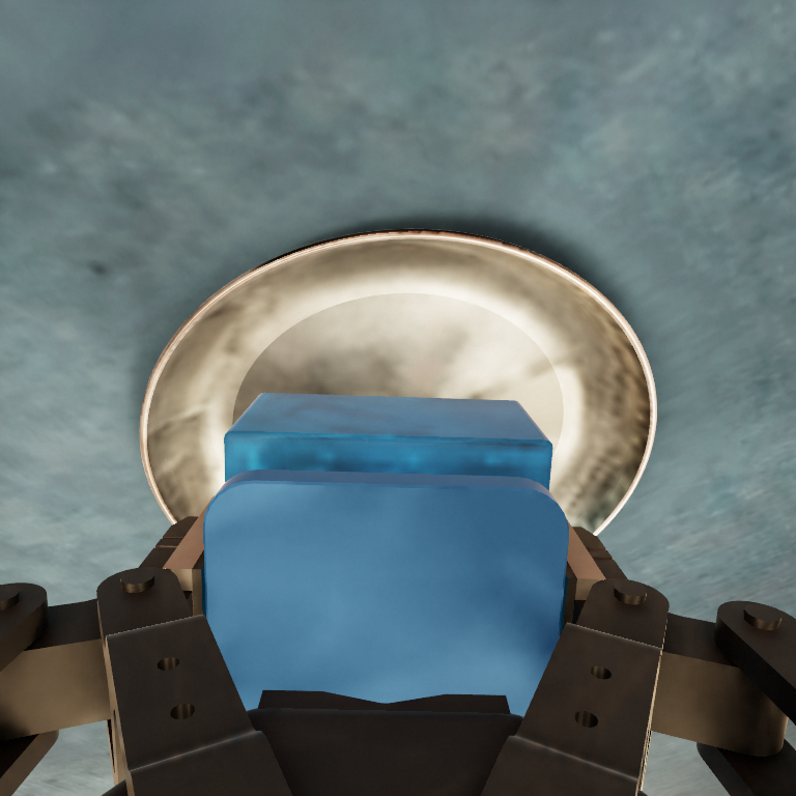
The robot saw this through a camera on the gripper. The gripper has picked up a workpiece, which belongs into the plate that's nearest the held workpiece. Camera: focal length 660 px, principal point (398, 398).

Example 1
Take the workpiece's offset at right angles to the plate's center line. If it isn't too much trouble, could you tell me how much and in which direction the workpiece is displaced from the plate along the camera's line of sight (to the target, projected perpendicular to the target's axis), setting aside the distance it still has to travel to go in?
1.0 mm toward the camera
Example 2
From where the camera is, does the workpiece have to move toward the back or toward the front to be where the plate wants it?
back
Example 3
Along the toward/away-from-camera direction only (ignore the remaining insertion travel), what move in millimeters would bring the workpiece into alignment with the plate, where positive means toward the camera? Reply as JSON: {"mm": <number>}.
{"mm": -1.0}
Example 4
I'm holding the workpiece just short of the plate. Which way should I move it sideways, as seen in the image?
Right.
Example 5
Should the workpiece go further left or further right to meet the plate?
right
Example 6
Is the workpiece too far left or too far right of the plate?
left
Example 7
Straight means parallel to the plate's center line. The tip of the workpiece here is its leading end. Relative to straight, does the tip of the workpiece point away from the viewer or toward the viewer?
away
